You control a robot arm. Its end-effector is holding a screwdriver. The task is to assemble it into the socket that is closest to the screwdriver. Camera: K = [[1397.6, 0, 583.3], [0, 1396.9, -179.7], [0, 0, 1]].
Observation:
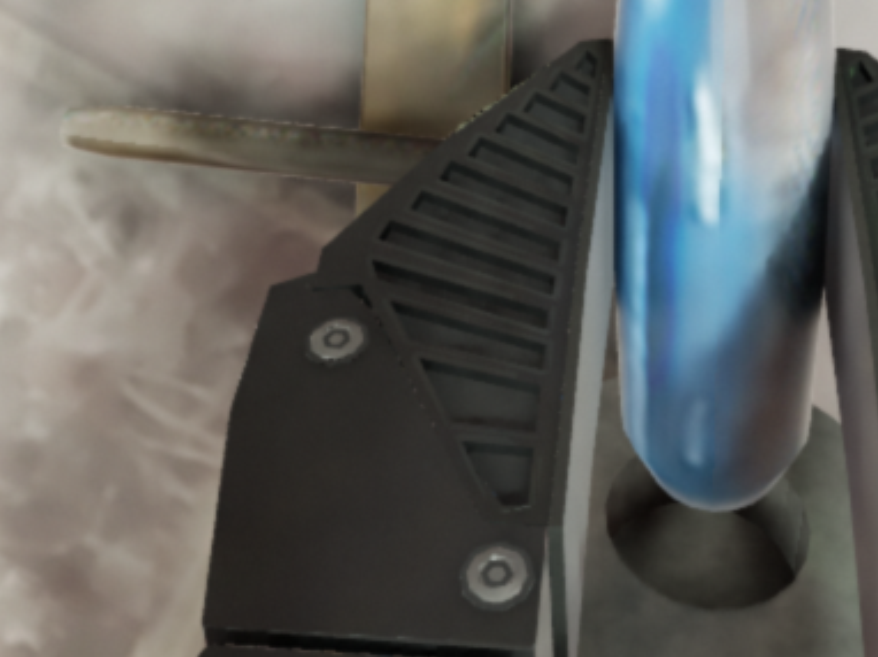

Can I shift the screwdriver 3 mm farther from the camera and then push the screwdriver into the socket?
No. That move goes the wrong way. Swing the screwdriver's tail end 4° right, pivoting on its leading end. Shift the screwdriver 3 mm closer to the camera. Then slide it straight in.
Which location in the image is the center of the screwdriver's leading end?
[713, 467]
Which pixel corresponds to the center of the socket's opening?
[707, 518]
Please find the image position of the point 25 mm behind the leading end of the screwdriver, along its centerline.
[719, 306]
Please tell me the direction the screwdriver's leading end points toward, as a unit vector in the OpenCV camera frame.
[0.01, 0.93, 0.36]
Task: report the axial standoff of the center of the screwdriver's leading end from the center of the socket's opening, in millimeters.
5
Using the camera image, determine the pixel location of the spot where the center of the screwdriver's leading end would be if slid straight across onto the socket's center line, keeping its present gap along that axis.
[711, 488]
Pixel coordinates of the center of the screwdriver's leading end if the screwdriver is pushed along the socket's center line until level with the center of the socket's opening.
[709, 498]
